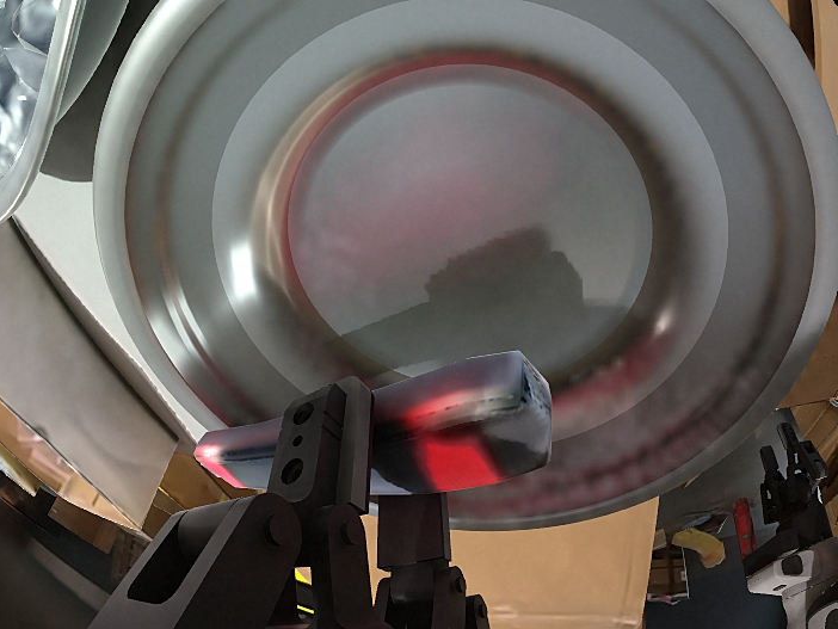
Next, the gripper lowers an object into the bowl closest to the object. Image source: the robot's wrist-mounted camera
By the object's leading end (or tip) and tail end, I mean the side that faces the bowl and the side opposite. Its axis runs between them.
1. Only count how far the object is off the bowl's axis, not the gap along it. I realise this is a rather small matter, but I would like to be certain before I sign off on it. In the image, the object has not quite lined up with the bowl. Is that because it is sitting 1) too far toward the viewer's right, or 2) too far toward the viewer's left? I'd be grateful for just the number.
2
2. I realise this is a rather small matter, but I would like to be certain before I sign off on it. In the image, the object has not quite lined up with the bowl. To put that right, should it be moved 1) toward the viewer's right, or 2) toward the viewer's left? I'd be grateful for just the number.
1
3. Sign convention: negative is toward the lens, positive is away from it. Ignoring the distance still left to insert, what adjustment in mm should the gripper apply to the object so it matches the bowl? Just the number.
-28
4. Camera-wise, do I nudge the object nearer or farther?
nearer
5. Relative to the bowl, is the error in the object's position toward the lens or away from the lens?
Away from the lens
